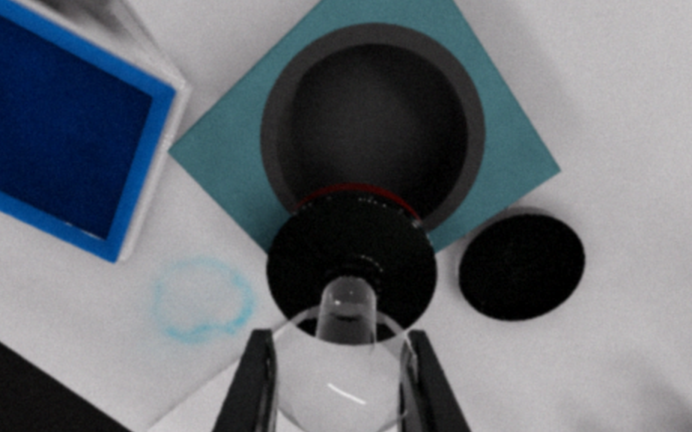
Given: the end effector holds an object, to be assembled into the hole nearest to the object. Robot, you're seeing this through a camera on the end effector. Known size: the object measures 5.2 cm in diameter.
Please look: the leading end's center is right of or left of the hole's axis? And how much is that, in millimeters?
Left, 4.6 mm
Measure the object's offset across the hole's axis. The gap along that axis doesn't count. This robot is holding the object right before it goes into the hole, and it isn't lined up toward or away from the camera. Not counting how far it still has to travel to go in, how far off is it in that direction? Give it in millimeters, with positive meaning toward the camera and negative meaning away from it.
-34.1 mm
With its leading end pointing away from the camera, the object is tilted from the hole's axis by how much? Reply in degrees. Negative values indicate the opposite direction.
-1
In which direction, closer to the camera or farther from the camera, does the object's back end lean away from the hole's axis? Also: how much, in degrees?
Farther, 1°
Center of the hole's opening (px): [370, 148]
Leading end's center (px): [352, 253]
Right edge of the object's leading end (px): [427, 256]
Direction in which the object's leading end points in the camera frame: [0.08, -0.50, 0.86]
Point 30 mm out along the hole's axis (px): [371, 179]
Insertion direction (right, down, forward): [0.07, -0.49, 0.87]
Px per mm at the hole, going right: 3.3
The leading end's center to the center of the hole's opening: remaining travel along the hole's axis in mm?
Unclear from nearly end-on: roughly 0 to 9 mm. A side view would settle it.
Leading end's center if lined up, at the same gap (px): [370, 151]
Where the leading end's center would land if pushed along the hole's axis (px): [352, 248]
